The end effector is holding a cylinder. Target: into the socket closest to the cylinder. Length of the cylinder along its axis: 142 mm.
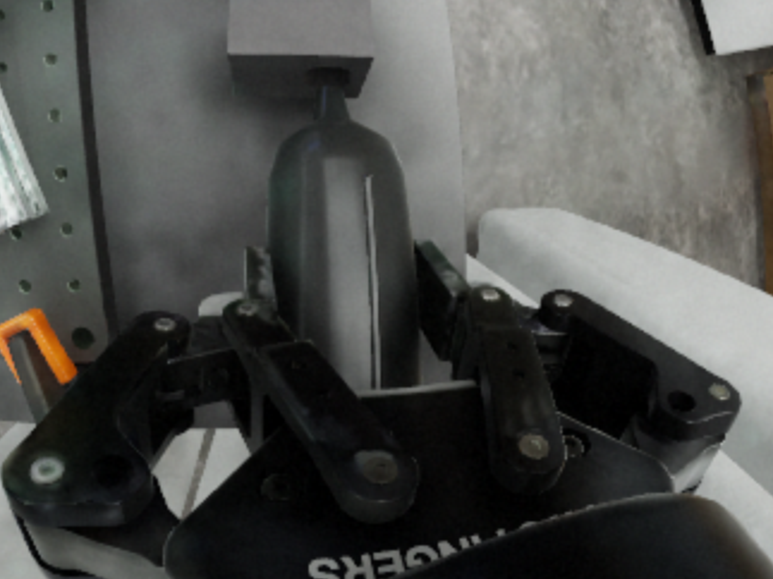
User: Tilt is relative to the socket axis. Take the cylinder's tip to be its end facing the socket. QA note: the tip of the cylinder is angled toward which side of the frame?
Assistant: Left

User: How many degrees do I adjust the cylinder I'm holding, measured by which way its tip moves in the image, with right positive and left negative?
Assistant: 1.9°

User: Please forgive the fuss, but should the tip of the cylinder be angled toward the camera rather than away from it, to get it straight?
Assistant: Yes
